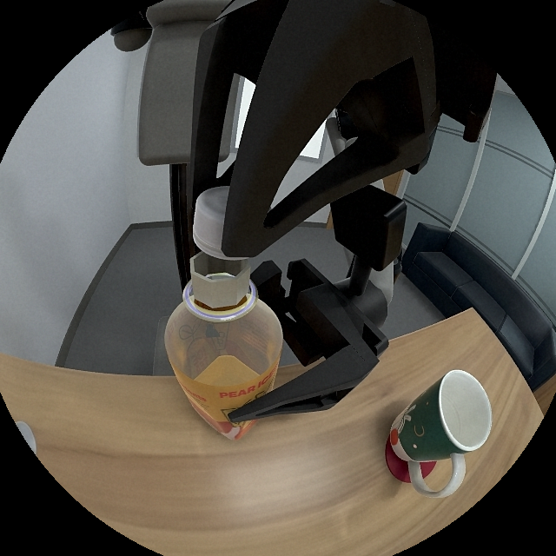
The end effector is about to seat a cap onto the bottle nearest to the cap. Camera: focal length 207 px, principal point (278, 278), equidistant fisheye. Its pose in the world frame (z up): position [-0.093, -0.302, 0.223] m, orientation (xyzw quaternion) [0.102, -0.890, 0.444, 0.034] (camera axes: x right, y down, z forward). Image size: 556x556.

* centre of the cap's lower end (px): (229, 235)
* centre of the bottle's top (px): (219, 262)
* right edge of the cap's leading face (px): (264, 238)
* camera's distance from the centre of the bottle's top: 7.9 cm
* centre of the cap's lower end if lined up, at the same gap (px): (219, 249)
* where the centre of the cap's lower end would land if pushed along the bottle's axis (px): (228, 247)
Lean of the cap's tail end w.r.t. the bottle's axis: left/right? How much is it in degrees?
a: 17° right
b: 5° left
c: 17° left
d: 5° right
d
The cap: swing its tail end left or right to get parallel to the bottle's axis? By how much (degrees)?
left, 5°
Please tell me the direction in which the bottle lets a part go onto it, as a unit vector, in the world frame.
[0.00, 0.00, -1.00]
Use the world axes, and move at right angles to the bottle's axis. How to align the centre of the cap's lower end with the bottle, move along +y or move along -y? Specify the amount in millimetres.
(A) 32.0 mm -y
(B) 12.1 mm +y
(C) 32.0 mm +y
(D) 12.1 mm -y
B
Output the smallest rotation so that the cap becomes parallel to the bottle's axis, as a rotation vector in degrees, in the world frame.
[7, 8, 0]
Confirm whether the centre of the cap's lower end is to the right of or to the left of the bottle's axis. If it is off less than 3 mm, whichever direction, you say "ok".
right
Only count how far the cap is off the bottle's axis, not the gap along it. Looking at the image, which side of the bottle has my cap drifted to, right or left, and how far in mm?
Right, 3.8 mm
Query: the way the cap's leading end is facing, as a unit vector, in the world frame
[0.15, -0.13, -0.98]
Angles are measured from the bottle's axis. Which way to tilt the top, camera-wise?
Away from the camera.
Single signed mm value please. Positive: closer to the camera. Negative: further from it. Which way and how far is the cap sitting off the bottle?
-11.5
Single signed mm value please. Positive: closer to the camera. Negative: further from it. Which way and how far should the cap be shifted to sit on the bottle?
11.5
